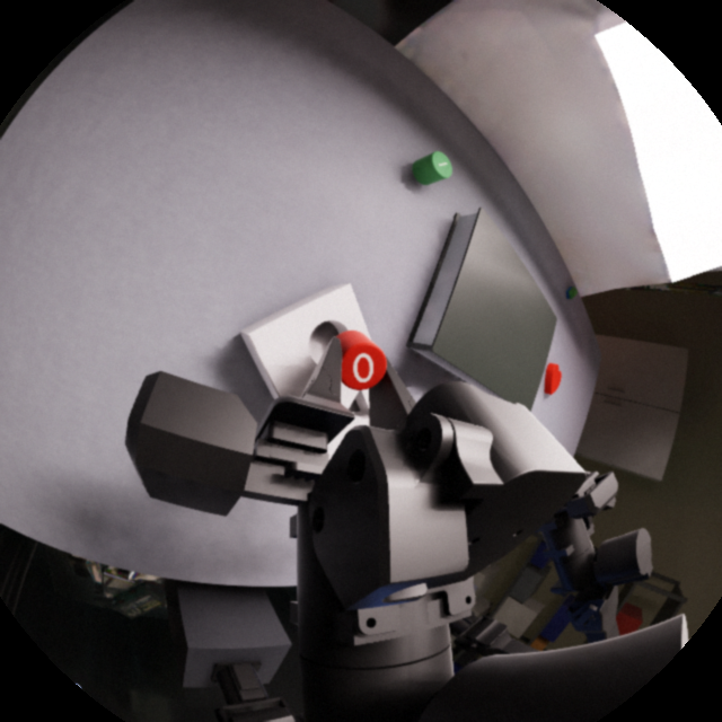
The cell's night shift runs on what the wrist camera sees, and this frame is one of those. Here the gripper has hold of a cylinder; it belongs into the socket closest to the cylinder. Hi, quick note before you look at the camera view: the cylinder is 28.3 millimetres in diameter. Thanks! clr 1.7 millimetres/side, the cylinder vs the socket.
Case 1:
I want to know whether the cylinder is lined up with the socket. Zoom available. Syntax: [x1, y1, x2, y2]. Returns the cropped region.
[270, 280, 410, 420]
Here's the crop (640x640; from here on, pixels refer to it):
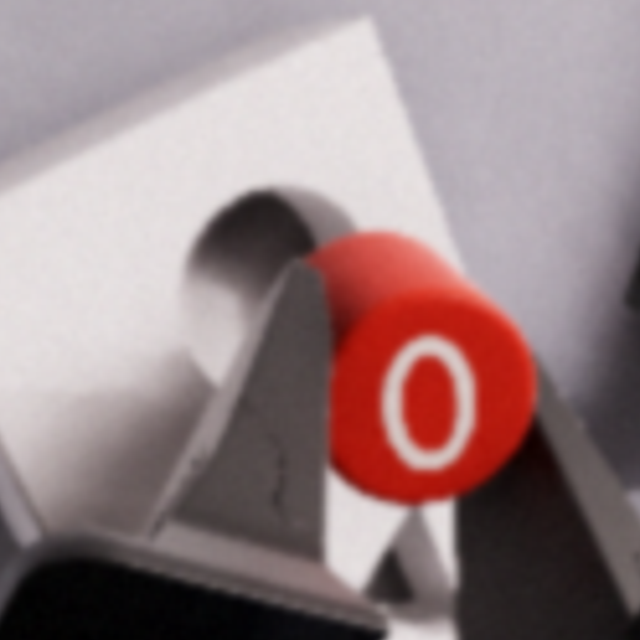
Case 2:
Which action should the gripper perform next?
Swing the cylinder's rear end 15° toward the top of the picture and 11° away from the viewer, pivoting on its leading end. Shift the cylinder 1.4 mm toward the top of the picture and 7.2 mm toward the viewer. Then guide it straight in.
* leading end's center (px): (367,327)
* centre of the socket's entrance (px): (280,295)
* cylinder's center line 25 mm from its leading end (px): (421,394)
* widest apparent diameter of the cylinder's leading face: 204 px
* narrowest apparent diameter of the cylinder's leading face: 185 px
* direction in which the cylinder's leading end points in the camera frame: [-0.29, -0.36, 0.89]
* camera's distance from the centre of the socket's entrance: 19.7 cm
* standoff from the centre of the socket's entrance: 13.8 mm
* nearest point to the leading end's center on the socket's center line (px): (326,306)
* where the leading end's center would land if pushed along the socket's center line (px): (320,315)
